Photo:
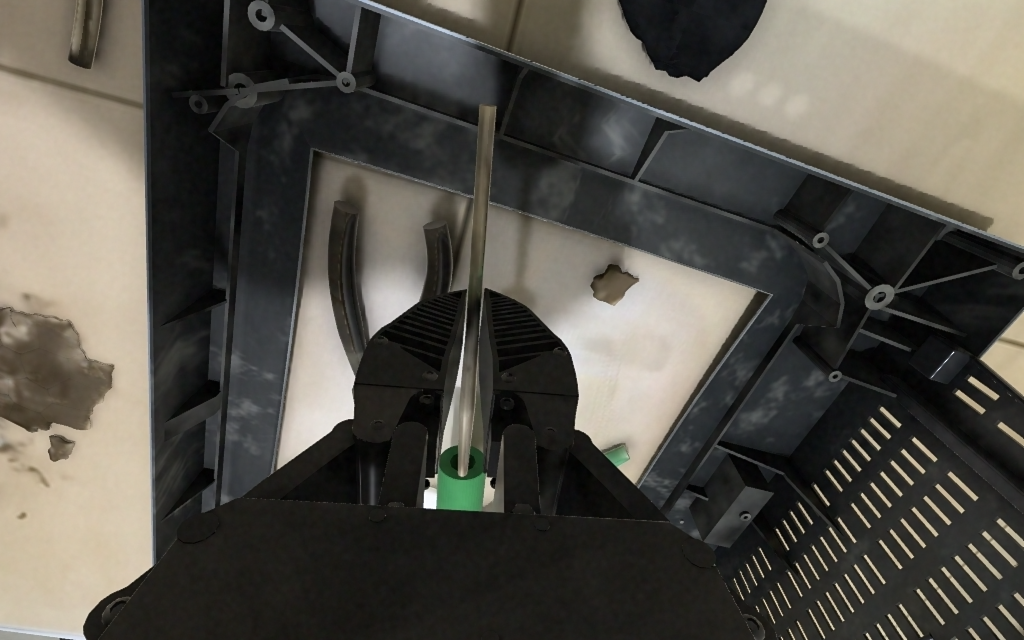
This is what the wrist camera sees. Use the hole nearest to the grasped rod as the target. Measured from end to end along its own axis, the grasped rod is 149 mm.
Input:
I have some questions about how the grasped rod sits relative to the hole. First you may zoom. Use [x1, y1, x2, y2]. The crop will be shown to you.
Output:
[400, 390, 520, 510]
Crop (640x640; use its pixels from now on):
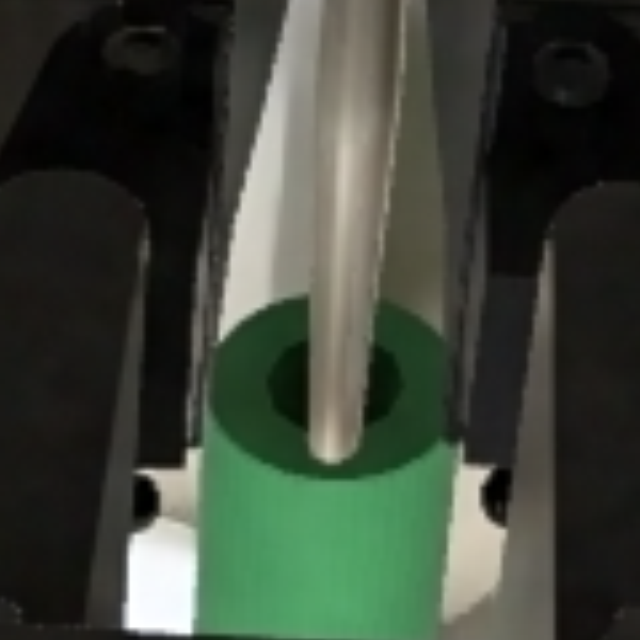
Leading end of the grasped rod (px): [333, 443]
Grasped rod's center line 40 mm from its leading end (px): [360, 53]
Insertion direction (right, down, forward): [-0.10, 0.87, 0.48]
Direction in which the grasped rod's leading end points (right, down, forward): [-0.10, 0.87, 0.48]

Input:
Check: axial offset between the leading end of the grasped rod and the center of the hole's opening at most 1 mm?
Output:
Yes
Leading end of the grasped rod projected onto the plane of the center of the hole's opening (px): [333, 448]

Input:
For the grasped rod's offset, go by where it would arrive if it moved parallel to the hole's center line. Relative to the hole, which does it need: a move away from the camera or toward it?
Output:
away

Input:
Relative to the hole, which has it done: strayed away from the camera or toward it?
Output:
toward
